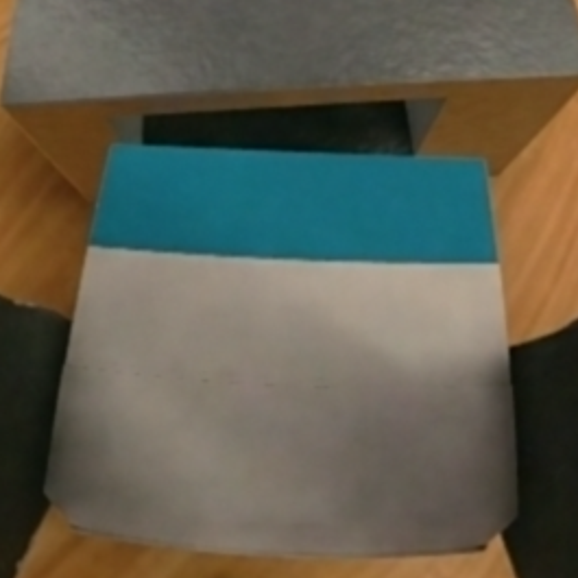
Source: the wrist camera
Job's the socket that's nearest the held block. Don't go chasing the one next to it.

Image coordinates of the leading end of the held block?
[296, 199]

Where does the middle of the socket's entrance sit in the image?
[278, 140]

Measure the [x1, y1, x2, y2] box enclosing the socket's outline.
[105, 96, 448, 175]

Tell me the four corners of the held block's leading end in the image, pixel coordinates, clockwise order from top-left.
[110, 144], [485, 159], [444, 239], [144, 227]

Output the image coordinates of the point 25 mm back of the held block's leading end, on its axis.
[290, 328]

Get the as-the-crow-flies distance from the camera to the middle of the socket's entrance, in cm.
13.0 cm

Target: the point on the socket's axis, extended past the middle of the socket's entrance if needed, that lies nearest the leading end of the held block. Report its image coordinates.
[283, 214]

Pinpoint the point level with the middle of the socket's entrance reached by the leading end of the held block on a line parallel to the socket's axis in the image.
[289, 119]

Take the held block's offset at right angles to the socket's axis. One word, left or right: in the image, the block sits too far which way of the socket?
right

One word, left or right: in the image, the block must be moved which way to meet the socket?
left

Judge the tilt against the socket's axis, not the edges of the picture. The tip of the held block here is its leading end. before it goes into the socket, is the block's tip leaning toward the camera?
no

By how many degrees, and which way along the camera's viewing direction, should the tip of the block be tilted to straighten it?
12° toward the camera

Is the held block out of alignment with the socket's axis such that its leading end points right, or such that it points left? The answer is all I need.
Right

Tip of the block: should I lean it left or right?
Left.

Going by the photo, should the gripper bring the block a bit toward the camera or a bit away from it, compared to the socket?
A bit away from the camera, 10.4 mm.

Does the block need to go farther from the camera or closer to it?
Farther from the camera, by 10.4 mm.

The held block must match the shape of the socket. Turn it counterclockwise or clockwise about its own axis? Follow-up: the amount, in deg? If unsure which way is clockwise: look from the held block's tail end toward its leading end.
0°
